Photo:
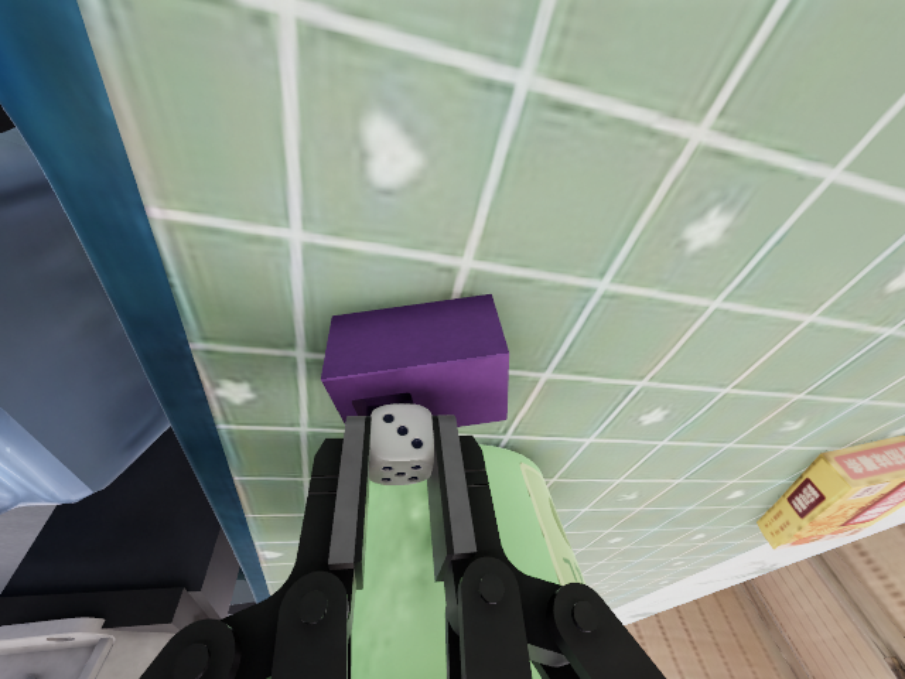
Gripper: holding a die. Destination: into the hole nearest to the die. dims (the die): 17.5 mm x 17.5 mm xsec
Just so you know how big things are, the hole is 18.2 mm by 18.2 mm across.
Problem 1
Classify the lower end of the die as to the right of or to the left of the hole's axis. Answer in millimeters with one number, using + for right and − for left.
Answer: +4
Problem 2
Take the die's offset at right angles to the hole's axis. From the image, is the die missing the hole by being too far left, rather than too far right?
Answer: No
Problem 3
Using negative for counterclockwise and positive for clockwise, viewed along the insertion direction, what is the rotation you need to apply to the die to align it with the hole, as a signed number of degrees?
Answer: -14.2°
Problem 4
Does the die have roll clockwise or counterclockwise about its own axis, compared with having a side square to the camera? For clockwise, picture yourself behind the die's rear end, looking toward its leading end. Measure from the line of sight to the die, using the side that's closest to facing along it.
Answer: clockwise
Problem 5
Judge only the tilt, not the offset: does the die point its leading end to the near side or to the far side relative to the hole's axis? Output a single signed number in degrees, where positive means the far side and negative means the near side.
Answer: -4.4
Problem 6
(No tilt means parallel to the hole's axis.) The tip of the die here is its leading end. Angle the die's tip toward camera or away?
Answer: away
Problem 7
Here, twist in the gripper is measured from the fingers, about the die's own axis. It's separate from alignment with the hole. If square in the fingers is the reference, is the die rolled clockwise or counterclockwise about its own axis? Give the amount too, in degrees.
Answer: clockwise, 0.5 deg
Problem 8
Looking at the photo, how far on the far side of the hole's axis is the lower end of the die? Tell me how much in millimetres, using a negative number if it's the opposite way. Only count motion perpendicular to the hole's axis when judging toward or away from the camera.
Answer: -4
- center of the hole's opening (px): x=386, y=413
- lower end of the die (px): x=400, y=417
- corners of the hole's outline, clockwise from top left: x=350, y=400, x=410, y=391, x=419, y=424, x=365, y=432
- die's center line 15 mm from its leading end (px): x=400, y=465
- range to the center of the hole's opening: 12.3 cm
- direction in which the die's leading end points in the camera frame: [-0.10, -0.75, 0.65]
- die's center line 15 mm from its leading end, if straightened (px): x=400, y=463
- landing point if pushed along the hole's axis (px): x=400, y=404
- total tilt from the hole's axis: 4.4 deg
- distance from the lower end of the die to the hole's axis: 6 mm
